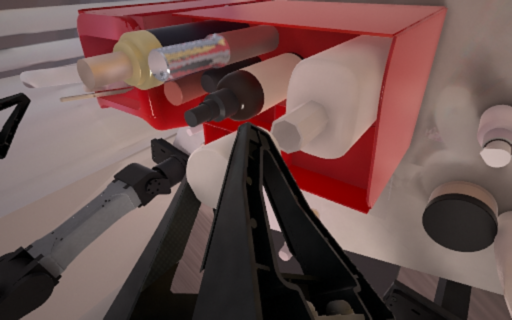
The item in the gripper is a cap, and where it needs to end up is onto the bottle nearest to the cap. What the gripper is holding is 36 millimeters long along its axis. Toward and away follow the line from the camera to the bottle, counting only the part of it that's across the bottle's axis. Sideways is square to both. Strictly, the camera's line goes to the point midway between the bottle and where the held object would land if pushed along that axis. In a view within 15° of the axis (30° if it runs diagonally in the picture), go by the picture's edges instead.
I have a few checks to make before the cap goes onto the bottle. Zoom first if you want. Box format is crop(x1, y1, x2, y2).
crop(190, 50, 360, 220)
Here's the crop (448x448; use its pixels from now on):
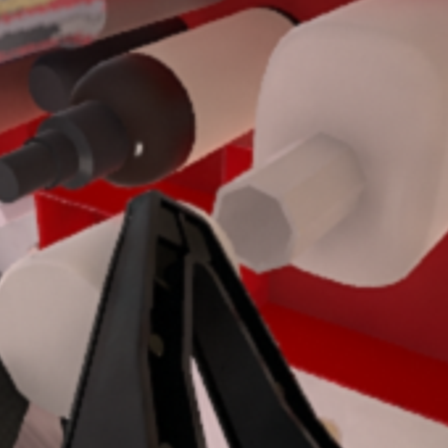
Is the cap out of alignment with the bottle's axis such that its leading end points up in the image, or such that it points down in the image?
Down
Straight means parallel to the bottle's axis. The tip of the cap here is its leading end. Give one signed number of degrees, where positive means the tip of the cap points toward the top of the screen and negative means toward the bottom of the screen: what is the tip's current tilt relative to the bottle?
-2.0
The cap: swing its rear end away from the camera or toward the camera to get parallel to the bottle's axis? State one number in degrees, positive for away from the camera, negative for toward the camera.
+12.8
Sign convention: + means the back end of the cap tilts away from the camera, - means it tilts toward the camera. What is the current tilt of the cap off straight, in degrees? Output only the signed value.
-12.8
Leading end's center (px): [172, 271]
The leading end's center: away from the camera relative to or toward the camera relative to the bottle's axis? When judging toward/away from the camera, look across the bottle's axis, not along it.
Toward
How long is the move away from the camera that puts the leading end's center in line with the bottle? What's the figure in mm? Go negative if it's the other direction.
+2
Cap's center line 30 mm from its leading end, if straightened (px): [58, 352]
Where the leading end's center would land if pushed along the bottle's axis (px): [252, 213]
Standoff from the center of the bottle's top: 28 mm
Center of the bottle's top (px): [252, 226]
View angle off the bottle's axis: 38.6°
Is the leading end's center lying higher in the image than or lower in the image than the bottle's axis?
Higher
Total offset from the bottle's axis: 3 mm
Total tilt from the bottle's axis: 13.0°
